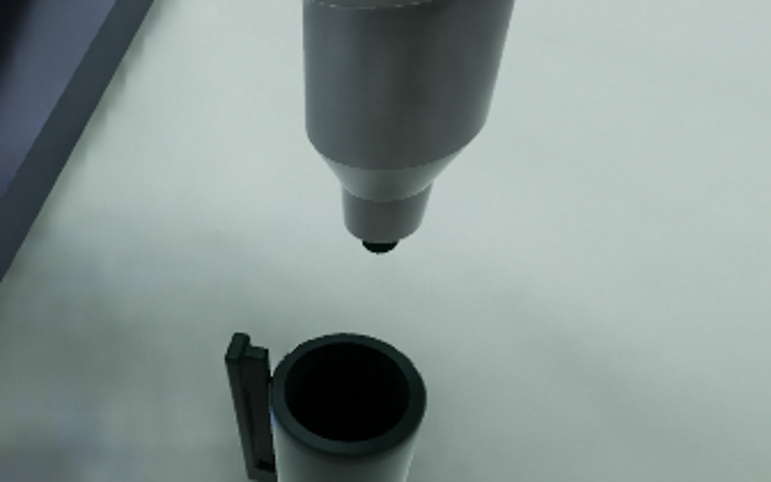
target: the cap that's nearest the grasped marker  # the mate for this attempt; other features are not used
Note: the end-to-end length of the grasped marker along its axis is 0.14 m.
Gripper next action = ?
Shift the grasped marker 2.4 mm left and 6.9 mm toward the camera. Then push it straight in.
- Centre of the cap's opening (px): (344, 390)
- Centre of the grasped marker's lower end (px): (379, 247)
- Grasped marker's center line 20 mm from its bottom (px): (397, 69)
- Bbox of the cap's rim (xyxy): [283, 343, 409, 442]
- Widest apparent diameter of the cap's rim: 126 px
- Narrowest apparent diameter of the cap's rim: 99 px
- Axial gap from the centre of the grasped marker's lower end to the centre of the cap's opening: 17.5 mm
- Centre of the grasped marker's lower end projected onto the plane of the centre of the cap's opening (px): (369, 344)
